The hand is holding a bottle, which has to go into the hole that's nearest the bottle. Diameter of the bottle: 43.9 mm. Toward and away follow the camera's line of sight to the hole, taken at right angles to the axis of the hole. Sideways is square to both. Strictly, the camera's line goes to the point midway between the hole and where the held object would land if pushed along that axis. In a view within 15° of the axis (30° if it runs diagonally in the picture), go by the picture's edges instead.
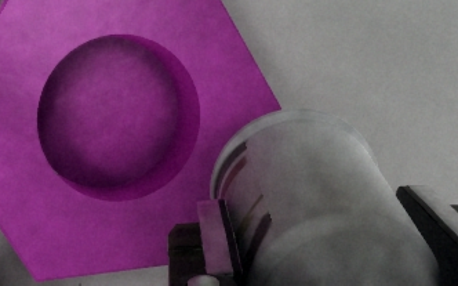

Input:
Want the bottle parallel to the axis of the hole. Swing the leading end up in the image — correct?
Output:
no

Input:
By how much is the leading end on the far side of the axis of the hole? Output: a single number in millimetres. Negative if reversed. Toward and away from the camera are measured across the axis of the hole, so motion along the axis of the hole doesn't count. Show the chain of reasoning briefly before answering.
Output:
Leading end at [293, 185], hole at [121, 117]
Gap along the axis ≈ 34.8 mm
Pushed straight in, it lands at [240, 165]
Its miss has a component of 127.9 px away from the camera
Scale that way ≈ 3.14 px/mm
Offset = 127.9 / 3.14 = 40.7 mm
Final answer: 40.7

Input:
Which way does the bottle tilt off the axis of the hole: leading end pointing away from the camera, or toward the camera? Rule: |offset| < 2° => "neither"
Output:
away

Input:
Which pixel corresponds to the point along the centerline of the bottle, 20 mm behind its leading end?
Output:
[309, 224]

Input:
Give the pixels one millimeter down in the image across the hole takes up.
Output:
3.5

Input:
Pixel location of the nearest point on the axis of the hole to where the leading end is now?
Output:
[155, 130]

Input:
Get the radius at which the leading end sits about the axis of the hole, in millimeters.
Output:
40.7
